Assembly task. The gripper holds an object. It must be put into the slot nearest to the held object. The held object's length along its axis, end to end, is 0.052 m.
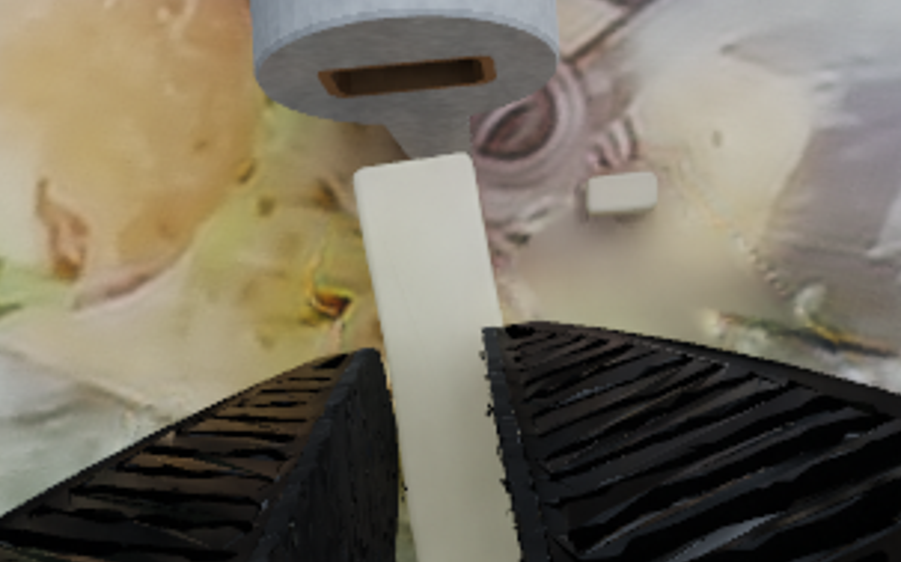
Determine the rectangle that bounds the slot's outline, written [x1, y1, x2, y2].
[327, 57, 485, 96]
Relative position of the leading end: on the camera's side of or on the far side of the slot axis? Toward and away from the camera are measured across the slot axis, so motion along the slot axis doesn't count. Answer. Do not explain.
Camera's side
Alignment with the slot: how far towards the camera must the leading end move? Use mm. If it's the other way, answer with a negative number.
-1.9
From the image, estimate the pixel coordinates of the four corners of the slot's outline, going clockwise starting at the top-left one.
[327, 72], [480, 57], [485, 82], [342, 96]
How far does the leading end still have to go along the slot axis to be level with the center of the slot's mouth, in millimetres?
9.0 mm
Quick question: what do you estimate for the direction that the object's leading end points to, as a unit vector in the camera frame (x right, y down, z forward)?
[-0.17, -0.99, 0.04]
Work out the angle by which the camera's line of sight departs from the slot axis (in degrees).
70 degrees
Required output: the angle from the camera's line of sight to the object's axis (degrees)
76 degrees
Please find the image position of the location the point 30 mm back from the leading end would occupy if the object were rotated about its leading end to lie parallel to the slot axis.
[432, 475]
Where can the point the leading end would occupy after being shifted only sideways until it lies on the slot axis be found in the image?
[414, 167]
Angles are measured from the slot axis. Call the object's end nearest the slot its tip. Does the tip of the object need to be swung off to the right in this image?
Yes.
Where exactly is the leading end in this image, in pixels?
[411, 162]
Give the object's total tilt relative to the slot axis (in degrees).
6 degrees
